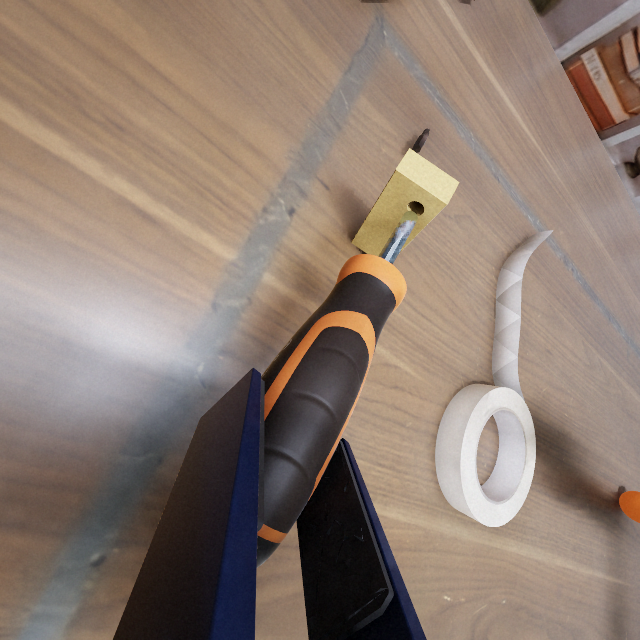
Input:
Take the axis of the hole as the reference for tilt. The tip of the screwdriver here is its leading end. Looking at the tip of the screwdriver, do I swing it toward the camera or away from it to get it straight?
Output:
Toward
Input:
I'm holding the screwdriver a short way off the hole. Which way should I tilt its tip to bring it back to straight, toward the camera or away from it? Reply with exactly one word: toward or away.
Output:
toward
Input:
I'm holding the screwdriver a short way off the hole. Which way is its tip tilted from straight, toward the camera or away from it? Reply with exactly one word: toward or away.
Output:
away
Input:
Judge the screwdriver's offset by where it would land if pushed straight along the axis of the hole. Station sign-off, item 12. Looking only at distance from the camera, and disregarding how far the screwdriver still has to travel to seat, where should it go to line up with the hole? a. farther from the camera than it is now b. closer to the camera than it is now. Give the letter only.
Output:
b
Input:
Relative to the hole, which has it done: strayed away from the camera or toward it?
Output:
away
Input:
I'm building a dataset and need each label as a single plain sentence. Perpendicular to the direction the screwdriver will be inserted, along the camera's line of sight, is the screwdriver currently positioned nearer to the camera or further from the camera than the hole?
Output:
It is positioned further from the camera.
